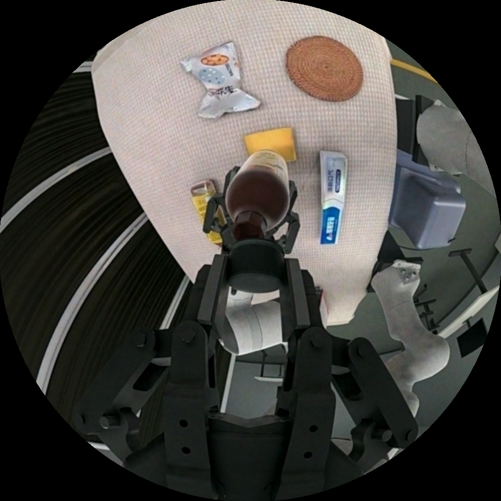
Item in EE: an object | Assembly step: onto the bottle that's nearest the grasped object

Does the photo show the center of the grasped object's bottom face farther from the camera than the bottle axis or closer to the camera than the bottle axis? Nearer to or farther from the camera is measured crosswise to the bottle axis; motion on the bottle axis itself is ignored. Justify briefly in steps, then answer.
Leading end at [256, 253], bottle at [247, 234]
Gap along the axis ≈ 29.8 mm
Pushed straight on, it lands at [261, 222]
Its miss has a component of 14.6 px closer to the camera
Scale that way ≈ 1.18 px/mm
Offset = 14.6 / 1.18 = 12.4 mm
Answer: closer

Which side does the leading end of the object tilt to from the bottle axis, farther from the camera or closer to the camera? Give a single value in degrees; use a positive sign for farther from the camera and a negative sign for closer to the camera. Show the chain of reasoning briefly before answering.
Leading end at [256, 253]
10 mm back along its center line: [255, 270]
If it were straight, that would be at [254, 267]
The difference has a component of 3.4 px farther from the camera
At about 1.3 px/mm, that's 3.4 / 1.3 = 2.6 mm
Its rear end leans asin(2.6 / 10) = 15° that way, so its leading end points closer to the camera
Answer: -15

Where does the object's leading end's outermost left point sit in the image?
[228, 250]

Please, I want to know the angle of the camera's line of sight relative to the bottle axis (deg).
39

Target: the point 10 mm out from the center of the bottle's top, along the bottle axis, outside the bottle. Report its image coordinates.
[245, 243]

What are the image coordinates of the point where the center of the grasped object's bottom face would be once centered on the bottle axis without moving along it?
[240, 265]

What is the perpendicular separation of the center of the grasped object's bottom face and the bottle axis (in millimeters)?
14.5
